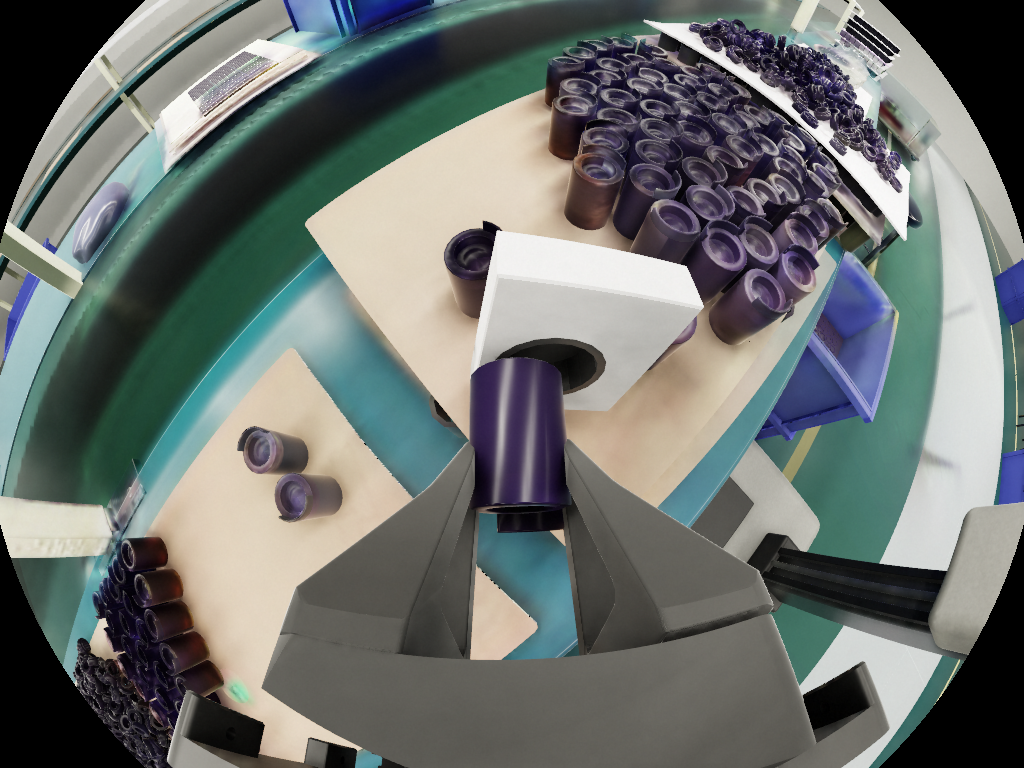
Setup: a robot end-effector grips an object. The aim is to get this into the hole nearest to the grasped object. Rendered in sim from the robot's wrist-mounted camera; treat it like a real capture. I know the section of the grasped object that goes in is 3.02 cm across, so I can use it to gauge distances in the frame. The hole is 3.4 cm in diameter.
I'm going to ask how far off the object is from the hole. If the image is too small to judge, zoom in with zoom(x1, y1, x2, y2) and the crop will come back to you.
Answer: zoom(340, 270, 680, 610)
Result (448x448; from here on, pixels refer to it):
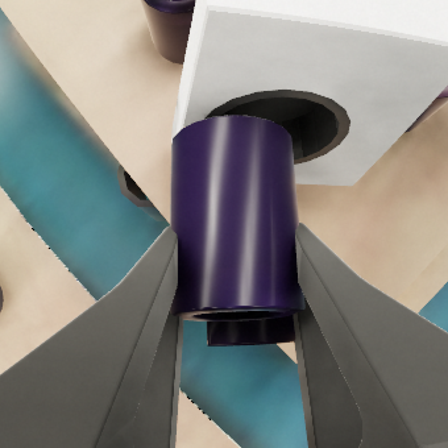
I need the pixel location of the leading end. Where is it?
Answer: (231, 143)
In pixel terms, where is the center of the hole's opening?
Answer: (274, 134)
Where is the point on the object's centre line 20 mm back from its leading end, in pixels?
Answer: (234, 218)
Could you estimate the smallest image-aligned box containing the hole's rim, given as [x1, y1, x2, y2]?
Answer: [209, 96, 338, 163]
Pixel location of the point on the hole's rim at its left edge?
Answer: (209, 138)
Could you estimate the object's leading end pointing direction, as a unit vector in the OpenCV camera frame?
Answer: [-0.03, -0.91, 0.42]
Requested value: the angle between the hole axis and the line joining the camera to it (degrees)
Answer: 60.1
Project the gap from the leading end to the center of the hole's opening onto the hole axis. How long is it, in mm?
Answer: 3.8 mm
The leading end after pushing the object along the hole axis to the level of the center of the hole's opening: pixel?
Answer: (231, 129)
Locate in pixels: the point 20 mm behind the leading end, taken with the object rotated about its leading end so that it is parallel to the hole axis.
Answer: (234, 217)
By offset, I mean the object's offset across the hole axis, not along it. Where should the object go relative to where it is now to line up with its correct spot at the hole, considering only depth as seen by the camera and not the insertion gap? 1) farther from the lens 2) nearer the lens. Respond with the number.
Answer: 1
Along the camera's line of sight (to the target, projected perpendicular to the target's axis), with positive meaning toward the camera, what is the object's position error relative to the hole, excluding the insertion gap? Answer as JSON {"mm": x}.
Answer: {"mm": 3.6}
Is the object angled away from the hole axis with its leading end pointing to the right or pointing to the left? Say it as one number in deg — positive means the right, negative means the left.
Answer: 0.5
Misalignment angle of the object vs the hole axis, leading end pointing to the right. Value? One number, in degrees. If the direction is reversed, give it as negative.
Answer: 0.5
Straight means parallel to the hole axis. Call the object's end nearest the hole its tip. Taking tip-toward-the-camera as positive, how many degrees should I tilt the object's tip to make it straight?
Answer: -3.3 degrees
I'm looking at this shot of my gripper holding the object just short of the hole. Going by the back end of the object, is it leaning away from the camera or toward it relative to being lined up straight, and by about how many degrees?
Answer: Away from the camera, 3.3°
